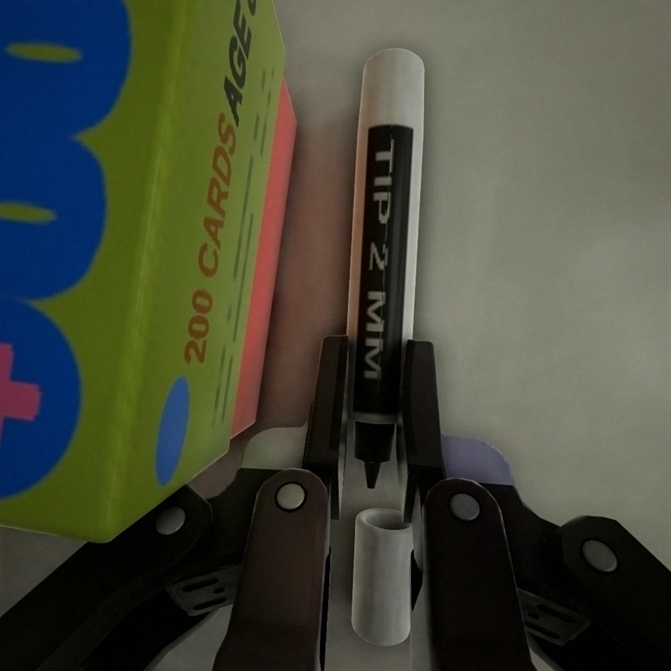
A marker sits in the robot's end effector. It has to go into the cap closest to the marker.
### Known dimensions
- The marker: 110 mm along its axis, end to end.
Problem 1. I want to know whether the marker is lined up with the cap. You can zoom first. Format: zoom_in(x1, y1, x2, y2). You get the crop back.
zoom_in(230, 340, 460, 570)
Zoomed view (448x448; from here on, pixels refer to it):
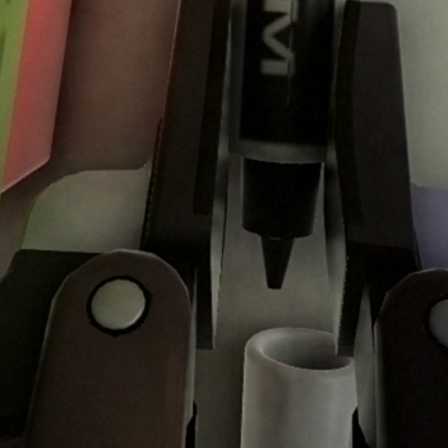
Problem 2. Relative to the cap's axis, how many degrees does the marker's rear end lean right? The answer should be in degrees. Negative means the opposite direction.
-0.8
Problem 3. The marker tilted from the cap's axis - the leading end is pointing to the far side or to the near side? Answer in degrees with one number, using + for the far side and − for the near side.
2.2
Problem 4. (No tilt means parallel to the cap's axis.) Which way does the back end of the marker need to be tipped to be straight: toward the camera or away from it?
The back end needs to be tipped away from the camera.
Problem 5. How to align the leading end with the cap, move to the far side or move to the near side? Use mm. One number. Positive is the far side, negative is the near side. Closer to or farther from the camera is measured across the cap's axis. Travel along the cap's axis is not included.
1.7
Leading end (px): (274, 286)
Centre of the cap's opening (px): (306, 348)
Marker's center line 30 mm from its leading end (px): (286, 62)
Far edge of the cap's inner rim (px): (307, 332)
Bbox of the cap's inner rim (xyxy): [262, 331, 352, 368]
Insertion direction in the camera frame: [-0.07, 1.00, -0.04]
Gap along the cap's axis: 8.2 mm
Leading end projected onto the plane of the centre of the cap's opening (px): (270, 348)
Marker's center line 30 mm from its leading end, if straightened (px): (290, 62)
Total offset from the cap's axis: 5.1 mm
